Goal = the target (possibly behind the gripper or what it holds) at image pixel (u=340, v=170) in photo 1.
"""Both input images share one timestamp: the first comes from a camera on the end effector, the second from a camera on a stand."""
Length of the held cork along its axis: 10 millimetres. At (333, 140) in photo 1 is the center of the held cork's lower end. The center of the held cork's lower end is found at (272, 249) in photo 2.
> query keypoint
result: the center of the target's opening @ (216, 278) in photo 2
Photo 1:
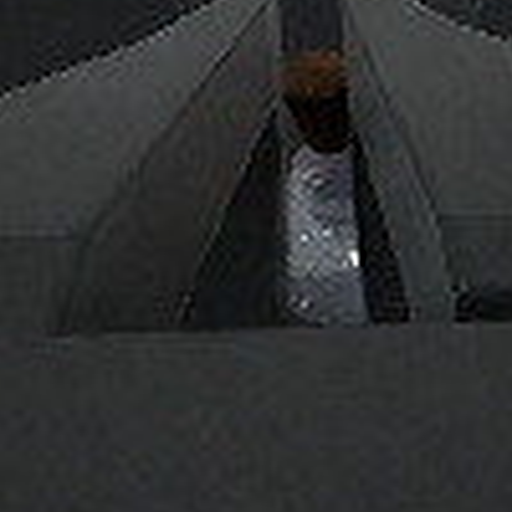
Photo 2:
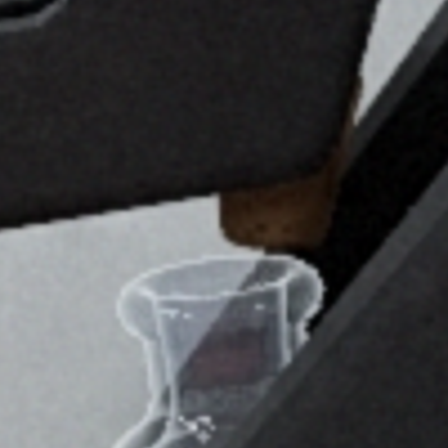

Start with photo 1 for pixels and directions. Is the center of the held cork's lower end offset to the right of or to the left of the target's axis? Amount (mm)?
1 mm left
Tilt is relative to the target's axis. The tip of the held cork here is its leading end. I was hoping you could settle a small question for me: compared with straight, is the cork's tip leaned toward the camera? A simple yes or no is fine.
Yes
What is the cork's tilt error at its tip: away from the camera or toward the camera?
The tip is off by 10° toward the camera.
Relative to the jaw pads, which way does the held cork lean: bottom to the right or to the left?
right
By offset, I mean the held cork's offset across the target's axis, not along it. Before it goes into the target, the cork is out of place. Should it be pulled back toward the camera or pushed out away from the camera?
Pulled back
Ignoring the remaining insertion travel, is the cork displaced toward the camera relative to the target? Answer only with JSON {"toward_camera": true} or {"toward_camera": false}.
{"toward_camera": false}
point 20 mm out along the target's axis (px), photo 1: (333, 49)
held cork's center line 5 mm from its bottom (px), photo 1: (322, 106)
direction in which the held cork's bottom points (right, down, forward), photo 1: [0.28, 0.76, 0.58]
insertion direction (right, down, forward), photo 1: [0.10, 0.68, 0.73]
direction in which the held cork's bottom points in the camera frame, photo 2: [-0.05, 1.00, 0.03]
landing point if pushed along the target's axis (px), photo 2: (274, 270)
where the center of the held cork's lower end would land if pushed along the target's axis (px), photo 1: (334, 146)
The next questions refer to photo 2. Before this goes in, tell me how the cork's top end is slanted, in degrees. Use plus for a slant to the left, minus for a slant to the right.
-9°
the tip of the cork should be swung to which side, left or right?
right
